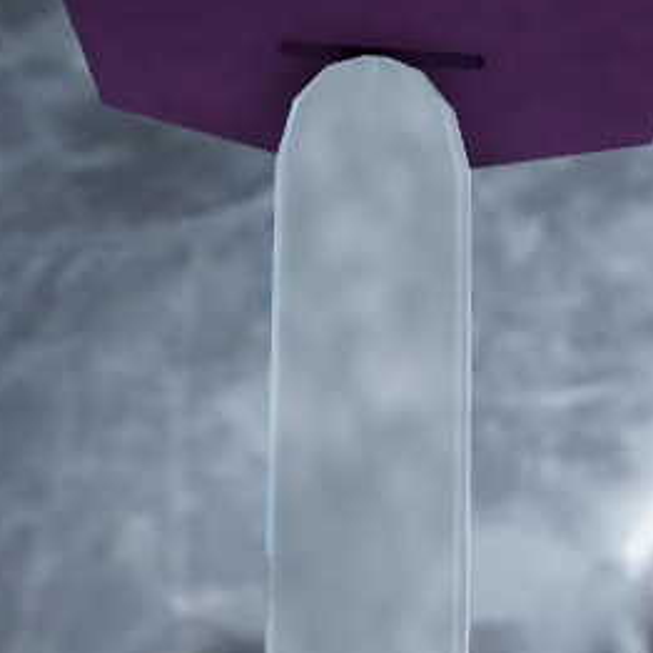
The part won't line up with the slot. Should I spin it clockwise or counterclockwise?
Spin it 8° counterclockwise.
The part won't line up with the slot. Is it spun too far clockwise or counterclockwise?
It's spun 8° too far clockwise.
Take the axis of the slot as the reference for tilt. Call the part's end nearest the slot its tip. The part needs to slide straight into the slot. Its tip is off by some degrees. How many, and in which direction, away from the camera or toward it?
3 degrees, toward the camera.
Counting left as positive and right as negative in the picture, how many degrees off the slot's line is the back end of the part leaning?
-4°
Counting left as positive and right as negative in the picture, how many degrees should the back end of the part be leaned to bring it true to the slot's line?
4°
